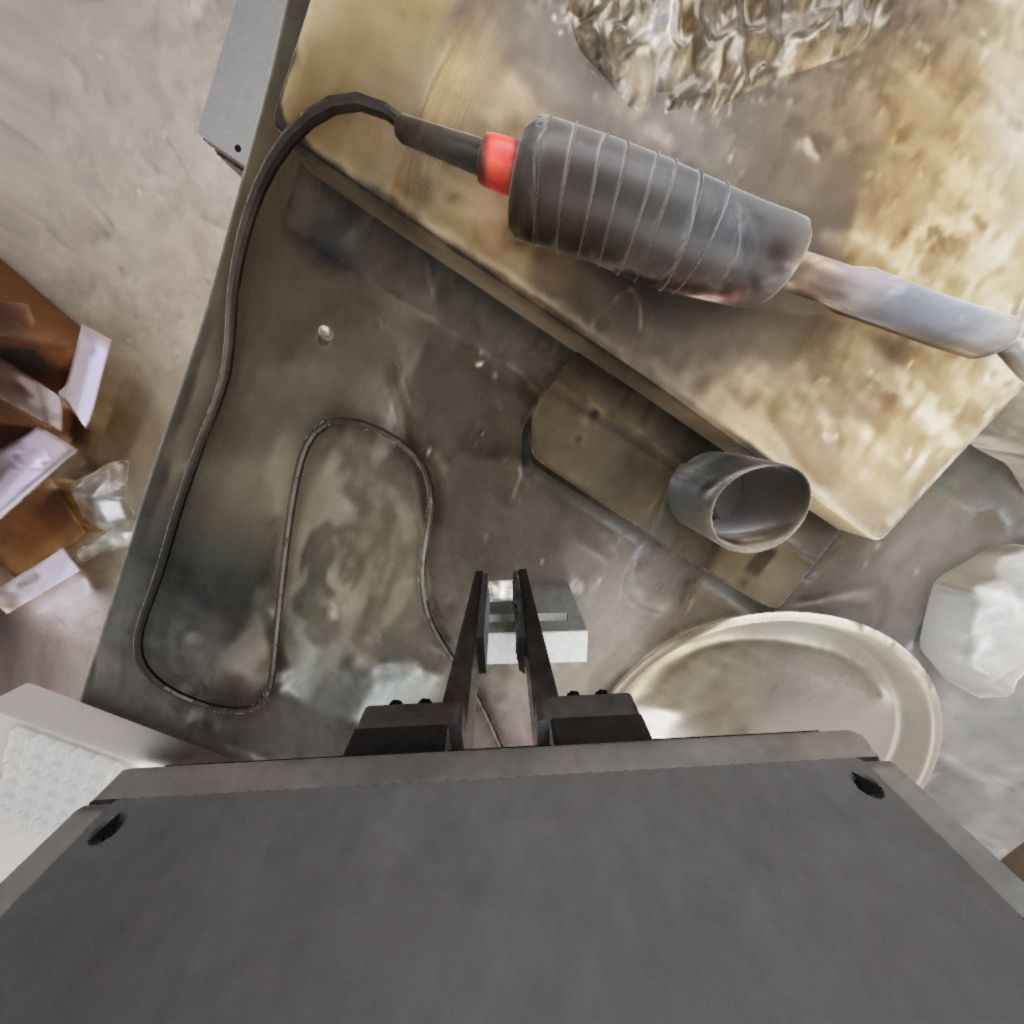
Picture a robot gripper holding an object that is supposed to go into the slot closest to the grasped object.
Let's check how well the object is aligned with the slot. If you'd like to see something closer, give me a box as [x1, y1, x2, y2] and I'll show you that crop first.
[450, 550, 550, 650]
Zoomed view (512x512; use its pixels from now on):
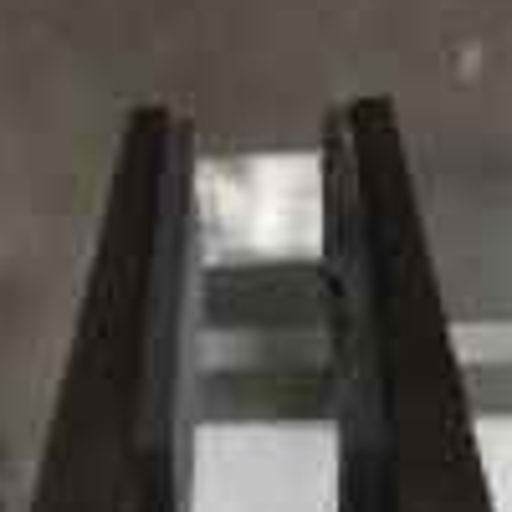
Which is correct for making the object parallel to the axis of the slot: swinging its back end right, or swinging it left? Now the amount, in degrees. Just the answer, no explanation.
Right, 1°
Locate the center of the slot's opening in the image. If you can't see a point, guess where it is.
(253, 348)
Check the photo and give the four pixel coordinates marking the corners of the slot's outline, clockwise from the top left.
(172, 331), (336, 327), (337, 366), (166, 370)
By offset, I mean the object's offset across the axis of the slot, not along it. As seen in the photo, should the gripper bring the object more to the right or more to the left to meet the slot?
It should bring it more to the left.
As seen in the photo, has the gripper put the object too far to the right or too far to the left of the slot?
It has put it too far to the right.
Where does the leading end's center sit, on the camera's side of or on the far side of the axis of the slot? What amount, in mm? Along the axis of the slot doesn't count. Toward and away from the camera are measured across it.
Camera's side, 3.4 mm
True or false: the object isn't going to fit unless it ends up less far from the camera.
False
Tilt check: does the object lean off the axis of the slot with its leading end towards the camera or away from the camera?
Away
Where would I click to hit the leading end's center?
(266, 250)
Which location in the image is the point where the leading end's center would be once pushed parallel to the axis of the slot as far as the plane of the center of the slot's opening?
(270, 365)
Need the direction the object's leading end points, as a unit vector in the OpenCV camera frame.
[0.02, 0.81, 0.59]
